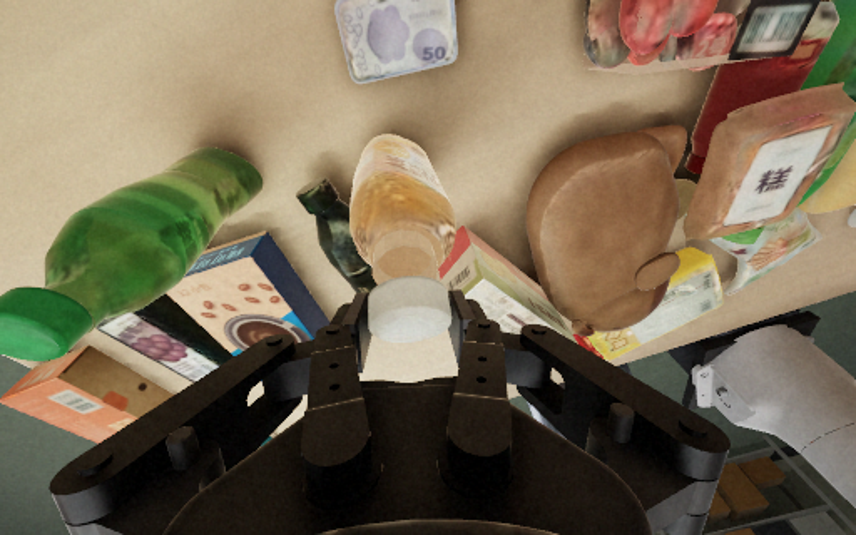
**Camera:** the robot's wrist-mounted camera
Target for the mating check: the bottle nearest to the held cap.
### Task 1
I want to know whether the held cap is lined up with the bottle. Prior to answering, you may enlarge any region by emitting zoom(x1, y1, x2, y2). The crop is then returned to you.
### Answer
zoom(320, 220, 490, 390)
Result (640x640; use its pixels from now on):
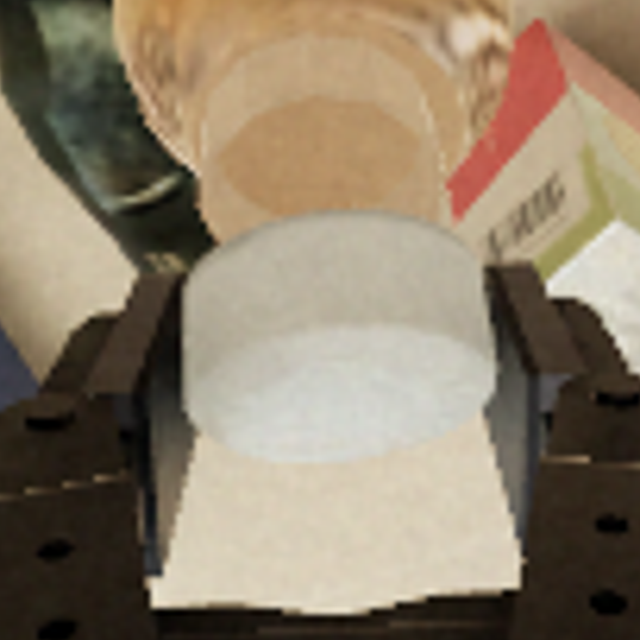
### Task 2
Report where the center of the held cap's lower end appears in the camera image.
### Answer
(333, 286)
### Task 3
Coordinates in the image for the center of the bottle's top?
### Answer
(323, 193)
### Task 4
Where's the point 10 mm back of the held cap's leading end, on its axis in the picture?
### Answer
(339, 356)
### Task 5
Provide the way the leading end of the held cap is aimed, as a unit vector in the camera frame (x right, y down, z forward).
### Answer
[-0.12, -0.83, 0.55]
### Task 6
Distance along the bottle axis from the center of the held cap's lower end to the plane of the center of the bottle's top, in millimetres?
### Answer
9 mm
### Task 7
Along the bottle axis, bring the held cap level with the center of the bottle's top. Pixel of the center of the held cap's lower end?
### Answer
(329, 243)
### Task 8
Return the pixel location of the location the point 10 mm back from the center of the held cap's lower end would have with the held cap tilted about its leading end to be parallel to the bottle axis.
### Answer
(337, 339)
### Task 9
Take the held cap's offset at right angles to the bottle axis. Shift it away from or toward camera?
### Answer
Toward
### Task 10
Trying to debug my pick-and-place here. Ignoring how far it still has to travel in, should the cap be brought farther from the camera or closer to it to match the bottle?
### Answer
Closer
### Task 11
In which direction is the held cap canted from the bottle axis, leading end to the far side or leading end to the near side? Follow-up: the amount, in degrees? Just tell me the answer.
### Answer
21° to the near side
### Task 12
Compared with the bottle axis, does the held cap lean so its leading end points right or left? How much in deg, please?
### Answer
1° left
